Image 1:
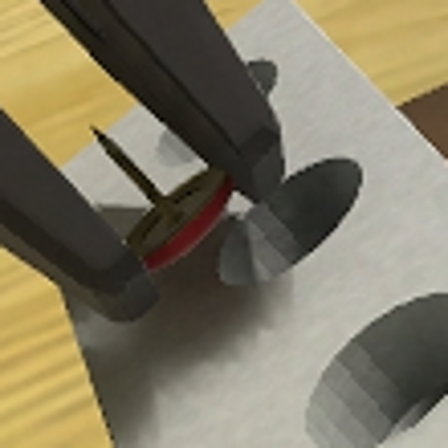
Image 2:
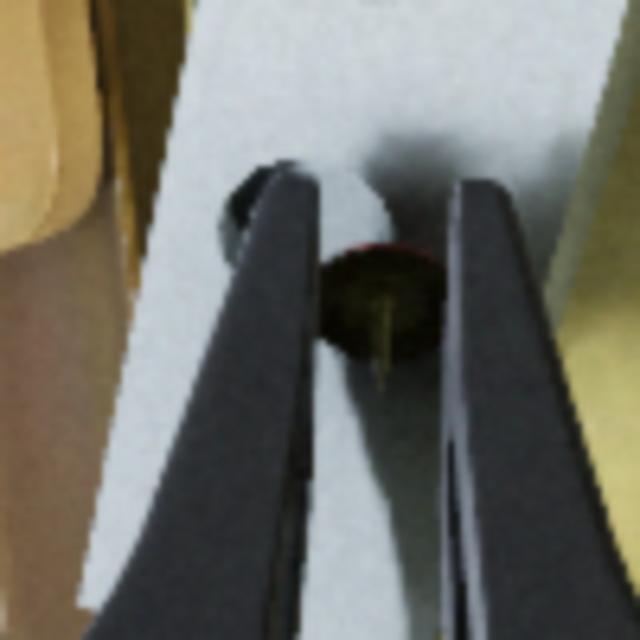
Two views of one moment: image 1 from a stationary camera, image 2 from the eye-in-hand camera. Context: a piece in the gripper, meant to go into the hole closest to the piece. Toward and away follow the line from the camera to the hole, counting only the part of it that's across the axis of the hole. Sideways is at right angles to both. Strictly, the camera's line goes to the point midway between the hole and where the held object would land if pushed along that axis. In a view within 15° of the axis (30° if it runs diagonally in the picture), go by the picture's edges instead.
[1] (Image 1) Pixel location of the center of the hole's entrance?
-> (289, 220)
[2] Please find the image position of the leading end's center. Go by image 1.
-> (194, 239)
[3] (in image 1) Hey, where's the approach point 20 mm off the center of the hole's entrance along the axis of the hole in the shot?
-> (109, 10)
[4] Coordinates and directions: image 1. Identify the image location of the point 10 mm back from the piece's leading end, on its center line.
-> (99, 134)
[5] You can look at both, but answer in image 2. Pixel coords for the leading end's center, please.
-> (383, 284)
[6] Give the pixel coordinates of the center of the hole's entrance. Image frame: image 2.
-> (305, 235)
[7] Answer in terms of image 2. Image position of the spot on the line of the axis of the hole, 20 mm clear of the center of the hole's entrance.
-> (293, 388)
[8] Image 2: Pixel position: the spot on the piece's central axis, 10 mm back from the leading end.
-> (381, 378)
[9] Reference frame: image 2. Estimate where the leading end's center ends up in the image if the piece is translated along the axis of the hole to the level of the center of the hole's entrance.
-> (383, 262)
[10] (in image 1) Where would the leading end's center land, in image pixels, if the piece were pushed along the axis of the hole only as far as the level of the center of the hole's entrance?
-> (220, 269)
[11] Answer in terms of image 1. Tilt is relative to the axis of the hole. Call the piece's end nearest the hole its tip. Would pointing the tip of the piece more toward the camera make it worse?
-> Yes
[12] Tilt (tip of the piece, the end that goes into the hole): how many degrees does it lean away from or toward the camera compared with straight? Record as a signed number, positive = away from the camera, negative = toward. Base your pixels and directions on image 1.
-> -9°
